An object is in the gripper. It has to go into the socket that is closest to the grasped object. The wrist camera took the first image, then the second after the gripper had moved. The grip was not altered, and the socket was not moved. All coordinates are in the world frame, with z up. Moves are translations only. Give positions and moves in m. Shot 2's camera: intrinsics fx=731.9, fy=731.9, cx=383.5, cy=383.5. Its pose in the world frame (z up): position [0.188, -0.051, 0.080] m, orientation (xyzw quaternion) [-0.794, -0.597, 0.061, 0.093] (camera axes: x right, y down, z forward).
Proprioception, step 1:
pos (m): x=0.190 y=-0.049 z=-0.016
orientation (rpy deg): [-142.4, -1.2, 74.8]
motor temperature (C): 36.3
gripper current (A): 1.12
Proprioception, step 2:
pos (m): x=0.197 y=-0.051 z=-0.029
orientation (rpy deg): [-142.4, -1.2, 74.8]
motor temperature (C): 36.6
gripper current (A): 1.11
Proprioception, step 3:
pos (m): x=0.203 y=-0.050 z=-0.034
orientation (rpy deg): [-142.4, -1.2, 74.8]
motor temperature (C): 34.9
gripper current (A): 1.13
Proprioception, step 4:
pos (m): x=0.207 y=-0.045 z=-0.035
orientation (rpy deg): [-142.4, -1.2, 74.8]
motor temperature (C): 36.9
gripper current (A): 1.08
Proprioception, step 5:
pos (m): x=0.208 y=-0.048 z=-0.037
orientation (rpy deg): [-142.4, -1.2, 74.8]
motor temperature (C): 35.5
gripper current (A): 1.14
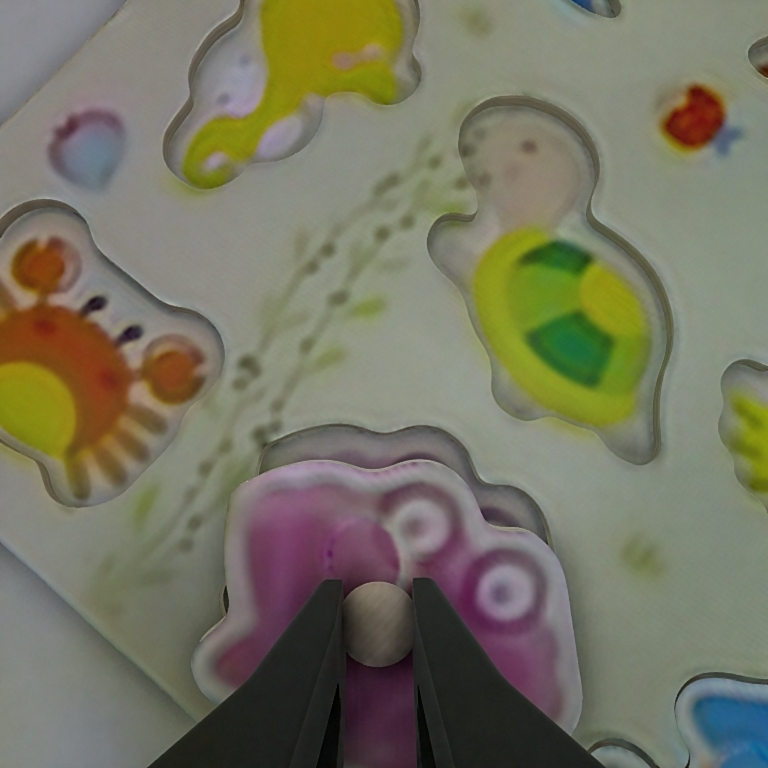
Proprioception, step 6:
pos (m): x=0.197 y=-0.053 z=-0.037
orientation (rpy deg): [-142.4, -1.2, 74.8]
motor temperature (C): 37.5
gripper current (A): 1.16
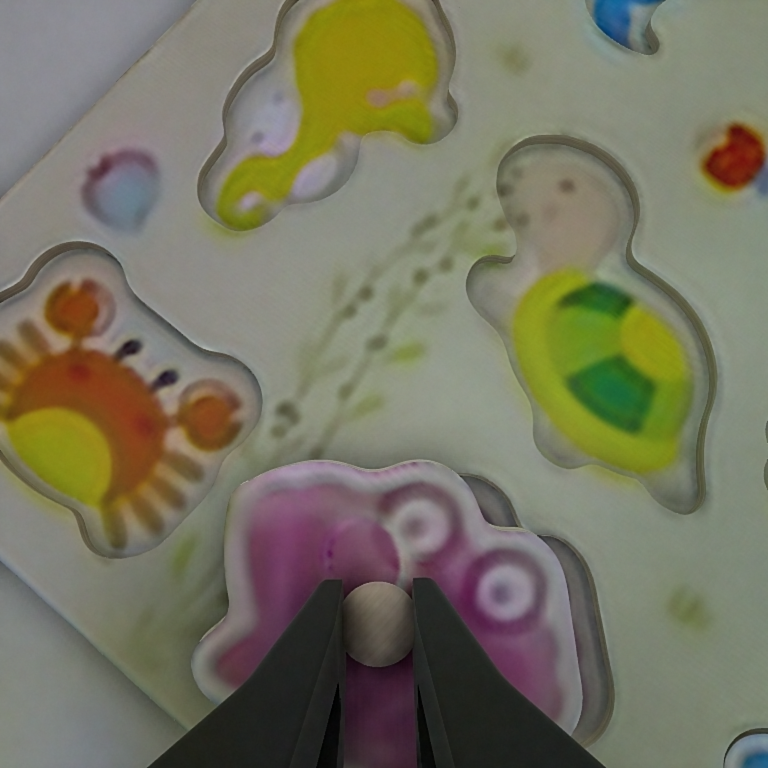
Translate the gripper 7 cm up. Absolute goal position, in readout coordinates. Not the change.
x=0.197 y=-0.053 z=0.033
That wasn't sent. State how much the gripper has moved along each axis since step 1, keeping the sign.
x=0.007 y=-0.004 z=-0.021
